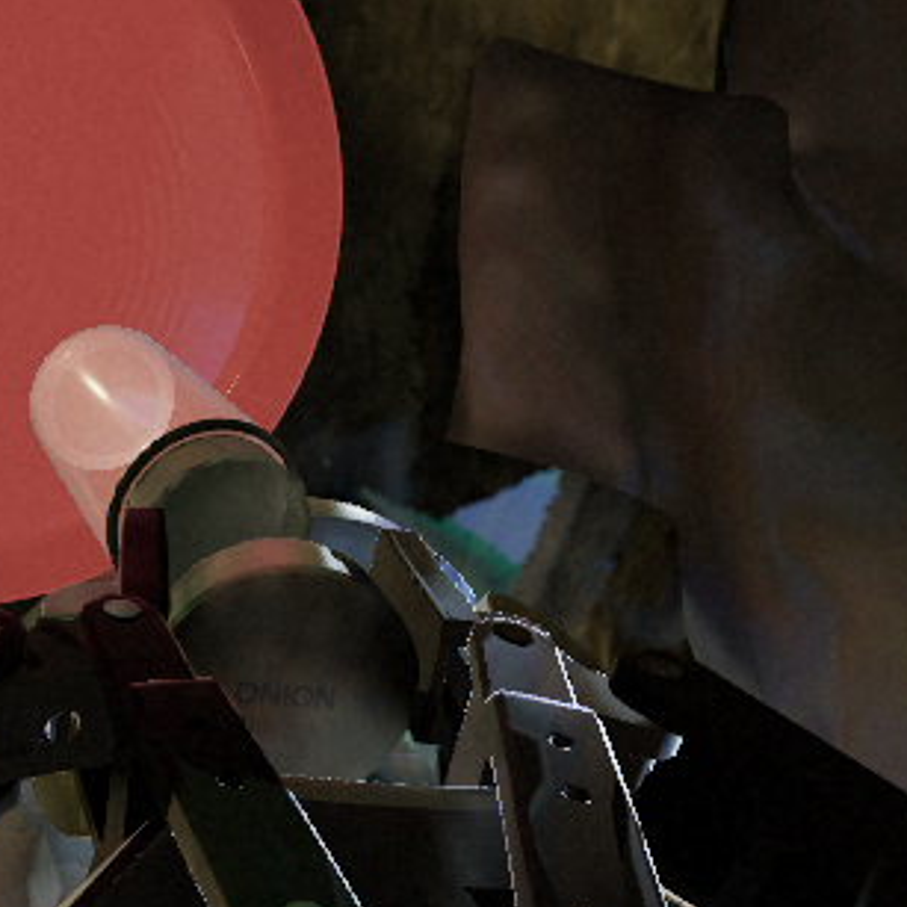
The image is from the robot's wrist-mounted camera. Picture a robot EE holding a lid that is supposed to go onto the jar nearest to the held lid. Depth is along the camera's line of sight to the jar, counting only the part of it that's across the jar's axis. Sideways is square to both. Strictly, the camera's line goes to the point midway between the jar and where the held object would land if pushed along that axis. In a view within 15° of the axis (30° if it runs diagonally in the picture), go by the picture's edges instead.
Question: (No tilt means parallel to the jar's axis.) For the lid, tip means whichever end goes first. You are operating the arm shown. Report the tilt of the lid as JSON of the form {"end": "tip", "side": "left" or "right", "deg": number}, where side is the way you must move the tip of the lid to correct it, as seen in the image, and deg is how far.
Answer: {"end": "tip", "side": "left", "deg": 8}

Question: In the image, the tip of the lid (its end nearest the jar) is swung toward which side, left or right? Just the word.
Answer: right

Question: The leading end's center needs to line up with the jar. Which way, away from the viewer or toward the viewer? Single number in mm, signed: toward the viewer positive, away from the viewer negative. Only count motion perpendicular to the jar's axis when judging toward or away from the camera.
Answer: 3.5

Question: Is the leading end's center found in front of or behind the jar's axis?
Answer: behind

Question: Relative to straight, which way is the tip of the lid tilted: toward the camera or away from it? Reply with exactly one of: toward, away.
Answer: away

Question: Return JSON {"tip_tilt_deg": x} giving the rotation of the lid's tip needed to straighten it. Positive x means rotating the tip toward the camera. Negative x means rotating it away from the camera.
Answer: {"tip_tilt_deg": 16}

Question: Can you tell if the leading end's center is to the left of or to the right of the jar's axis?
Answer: left

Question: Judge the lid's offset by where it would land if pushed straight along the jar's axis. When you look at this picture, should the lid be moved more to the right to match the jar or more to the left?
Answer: right
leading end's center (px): (271, 656)
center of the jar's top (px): (226, 540)
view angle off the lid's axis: 29°
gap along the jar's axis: 29.6 mm
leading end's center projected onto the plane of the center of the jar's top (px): (207, 574)
